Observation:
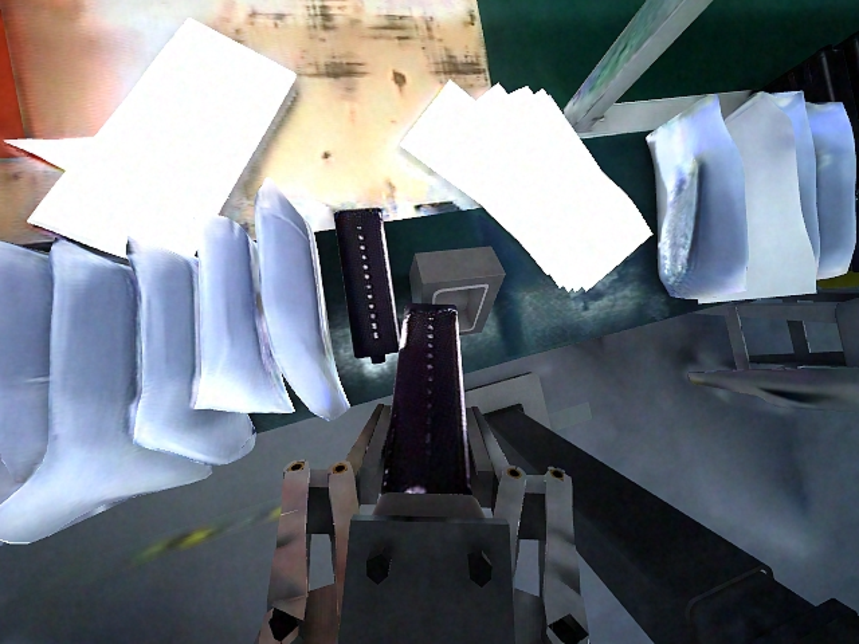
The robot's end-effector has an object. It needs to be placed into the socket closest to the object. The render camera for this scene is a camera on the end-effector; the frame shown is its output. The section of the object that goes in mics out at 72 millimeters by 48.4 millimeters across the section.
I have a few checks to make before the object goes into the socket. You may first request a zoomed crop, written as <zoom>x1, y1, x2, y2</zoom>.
<zoom>270, 210, 590, 530</zoom>
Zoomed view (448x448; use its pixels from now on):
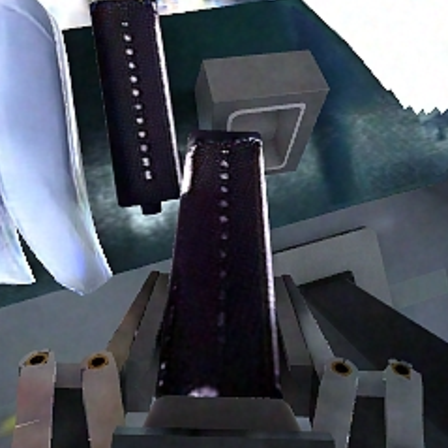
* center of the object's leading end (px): [223, 166]
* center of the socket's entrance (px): [260, 143]
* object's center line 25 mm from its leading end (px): [222, 193]
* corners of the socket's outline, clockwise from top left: [232, 115], [302, 106], [282, 165], [225, 174]
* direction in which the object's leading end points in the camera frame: [0.02, -0.71, 0.71]
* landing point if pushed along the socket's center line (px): [220, 152]
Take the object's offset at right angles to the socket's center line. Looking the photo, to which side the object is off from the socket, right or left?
Left
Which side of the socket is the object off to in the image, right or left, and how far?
Left, 30.9 mm
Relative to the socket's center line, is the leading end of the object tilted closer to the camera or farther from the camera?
farther
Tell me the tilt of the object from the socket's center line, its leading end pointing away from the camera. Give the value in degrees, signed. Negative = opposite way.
13
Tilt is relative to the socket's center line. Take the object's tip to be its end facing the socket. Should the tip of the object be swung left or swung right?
It should be swung left.
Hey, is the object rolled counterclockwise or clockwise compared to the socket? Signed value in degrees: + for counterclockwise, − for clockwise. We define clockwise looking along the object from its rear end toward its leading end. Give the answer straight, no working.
0
